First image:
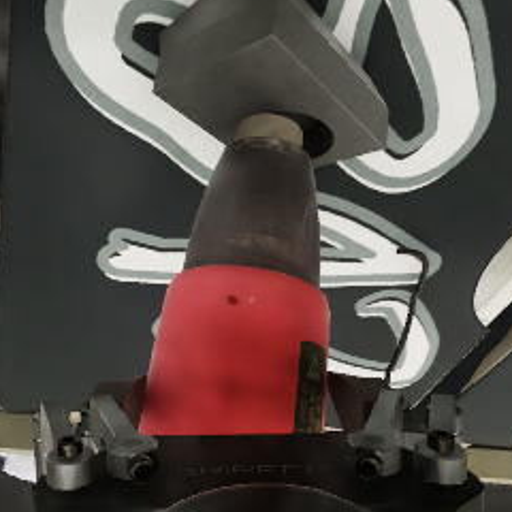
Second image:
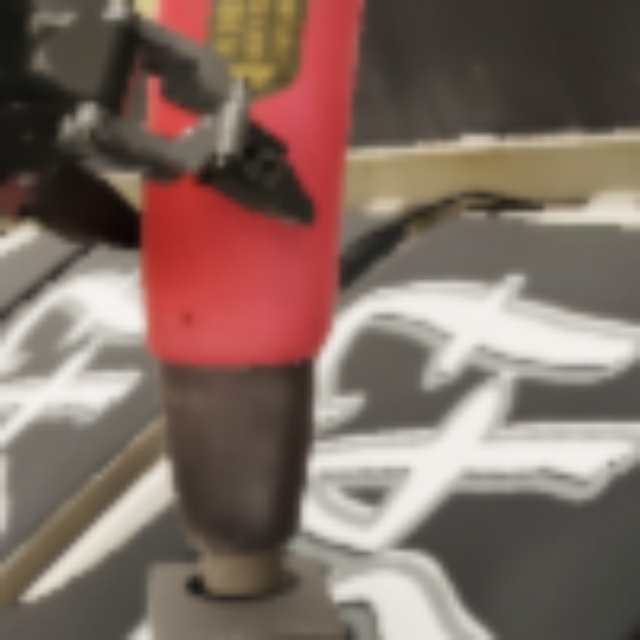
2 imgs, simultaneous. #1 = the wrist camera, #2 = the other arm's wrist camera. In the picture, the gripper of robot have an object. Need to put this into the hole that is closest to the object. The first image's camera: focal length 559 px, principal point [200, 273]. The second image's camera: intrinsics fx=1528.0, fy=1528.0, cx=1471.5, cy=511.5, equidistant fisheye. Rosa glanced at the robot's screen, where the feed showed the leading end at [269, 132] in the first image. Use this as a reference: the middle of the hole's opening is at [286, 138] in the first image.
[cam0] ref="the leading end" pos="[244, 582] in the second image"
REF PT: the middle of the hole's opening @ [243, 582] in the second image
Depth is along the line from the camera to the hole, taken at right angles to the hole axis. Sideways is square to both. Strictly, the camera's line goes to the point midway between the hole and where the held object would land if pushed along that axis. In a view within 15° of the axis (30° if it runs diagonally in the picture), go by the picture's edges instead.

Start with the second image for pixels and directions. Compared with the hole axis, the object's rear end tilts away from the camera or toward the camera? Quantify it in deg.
toward, 1 deg
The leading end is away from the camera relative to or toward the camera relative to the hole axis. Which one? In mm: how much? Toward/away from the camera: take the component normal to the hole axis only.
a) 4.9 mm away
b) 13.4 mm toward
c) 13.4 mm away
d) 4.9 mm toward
b
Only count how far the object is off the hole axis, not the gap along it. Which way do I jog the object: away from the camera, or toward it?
away
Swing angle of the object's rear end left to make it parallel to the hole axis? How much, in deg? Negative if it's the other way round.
-1
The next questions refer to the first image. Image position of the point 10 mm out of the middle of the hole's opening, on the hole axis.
[284, 155]
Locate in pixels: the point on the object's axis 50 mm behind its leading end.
[257, 226]
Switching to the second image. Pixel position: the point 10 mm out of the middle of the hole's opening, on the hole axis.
[242, 555]
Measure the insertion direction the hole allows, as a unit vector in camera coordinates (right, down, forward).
[-0.14, 0.97, 0.18]
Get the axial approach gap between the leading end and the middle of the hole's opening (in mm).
3.9 mm
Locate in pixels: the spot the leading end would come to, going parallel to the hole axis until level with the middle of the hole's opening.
[245, 593]
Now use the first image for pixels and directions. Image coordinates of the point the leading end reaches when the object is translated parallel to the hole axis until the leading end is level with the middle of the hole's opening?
[270, 125]
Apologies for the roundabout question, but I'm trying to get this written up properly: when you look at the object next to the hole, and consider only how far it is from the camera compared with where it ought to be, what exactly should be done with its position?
Move it farther from the camera
